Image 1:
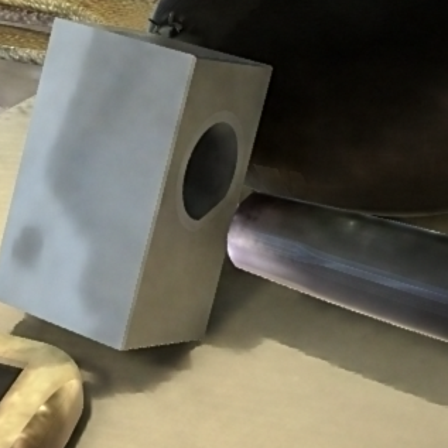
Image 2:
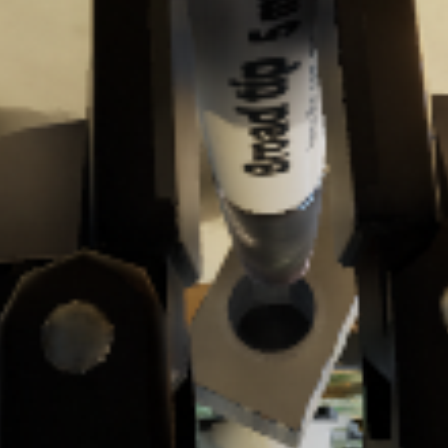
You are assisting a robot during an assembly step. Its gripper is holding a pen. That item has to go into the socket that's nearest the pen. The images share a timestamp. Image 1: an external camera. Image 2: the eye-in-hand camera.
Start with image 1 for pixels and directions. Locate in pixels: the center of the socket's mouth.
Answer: (210,171)
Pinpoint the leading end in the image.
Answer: (245,228)
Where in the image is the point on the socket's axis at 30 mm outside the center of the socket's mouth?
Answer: (345,214)
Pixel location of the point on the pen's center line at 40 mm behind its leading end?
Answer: (434,284)
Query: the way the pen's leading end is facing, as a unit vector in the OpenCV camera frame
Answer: [-0.78, -0.22, 0.59]
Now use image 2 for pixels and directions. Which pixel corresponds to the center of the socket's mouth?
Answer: (271,308)
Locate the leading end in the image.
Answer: (275,254)
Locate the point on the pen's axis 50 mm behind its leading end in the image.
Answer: (268,166)
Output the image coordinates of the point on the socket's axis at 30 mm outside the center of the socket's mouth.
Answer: (268,266)
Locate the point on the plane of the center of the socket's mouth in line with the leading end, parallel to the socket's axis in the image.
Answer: (276,267)
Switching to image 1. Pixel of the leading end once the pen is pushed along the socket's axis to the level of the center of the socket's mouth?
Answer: (207,215)
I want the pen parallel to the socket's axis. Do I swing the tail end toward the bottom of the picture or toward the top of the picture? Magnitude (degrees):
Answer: down, 2 degrees
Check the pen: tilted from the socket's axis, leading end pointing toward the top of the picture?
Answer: no
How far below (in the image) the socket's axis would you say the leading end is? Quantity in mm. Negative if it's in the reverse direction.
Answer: +8.6
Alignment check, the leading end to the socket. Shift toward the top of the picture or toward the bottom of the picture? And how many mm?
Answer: up, 8.6 mm
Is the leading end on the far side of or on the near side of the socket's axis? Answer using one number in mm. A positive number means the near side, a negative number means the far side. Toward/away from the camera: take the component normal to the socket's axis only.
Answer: -4.5
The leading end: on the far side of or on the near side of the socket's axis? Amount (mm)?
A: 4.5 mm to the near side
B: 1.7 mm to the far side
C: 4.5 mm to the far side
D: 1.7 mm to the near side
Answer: C
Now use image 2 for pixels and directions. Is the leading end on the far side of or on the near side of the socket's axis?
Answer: far side
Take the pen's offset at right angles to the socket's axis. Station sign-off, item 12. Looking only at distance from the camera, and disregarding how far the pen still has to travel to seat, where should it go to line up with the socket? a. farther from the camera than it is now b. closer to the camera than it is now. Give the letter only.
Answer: b
